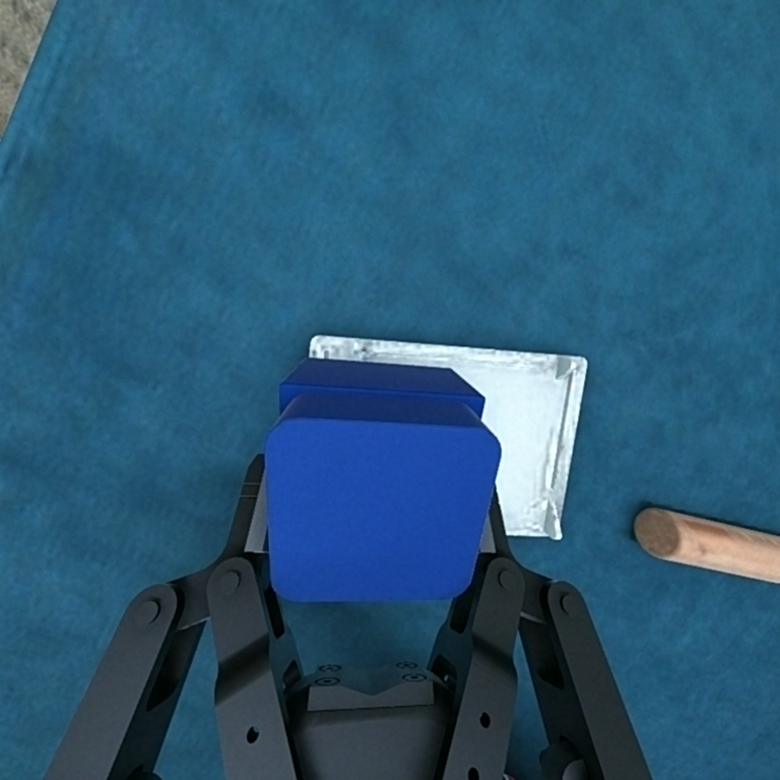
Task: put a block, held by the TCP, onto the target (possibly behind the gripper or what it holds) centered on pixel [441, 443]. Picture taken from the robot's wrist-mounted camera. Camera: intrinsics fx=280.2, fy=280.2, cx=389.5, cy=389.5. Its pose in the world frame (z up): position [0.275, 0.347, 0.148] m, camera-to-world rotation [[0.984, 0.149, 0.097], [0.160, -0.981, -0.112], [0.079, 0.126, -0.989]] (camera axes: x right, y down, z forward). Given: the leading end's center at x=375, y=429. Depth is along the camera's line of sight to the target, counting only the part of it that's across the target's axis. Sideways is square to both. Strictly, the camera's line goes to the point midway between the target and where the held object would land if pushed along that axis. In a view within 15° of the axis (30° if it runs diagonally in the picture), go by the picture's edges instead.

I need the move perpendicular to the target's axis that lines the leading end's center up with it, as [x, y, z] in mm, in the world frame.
[36.4, -5.9, 0.0]
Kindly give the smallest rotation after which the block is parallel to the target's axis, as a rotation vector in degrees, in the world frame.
[-11, -2, 0]
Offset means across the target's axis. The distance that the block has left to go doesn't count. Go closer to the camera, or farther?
Farther.
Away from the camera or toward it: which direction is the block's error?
Toward the camera.
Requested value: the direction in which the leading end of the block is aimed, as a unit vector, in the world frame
[-0.03, 0.19, -0.98]
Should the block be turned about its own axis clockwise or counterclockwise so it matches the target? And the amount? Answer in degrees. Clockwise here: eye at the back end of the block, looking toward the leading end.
0 degrees
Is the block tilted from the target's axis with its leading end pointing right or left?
Right
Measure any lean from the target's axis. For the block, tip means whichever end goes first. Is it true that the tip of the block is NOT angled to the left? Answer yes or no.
yes
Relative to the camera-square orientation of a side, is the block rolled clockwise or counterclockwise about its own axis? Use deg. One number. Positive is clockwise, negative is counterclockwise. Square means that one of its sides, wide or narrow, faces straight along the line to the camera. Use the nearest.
8
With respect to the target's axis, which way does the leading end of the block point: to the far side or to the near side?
Near side
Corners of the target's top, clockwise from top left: x=302, y=332, x=589, y=357, x=559, y=537, x=294, y=530
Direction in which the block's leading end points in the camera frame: [-0.08, -0.31, 0.95]
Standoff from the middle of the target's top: 12.0 mm
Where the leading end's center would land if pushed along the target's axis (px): x=374, y=423
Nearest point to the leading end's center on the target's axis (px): x=448, y=451
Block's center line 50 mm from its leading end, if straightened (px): x=379, y=475
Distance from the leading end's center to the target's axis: 36.9 mm
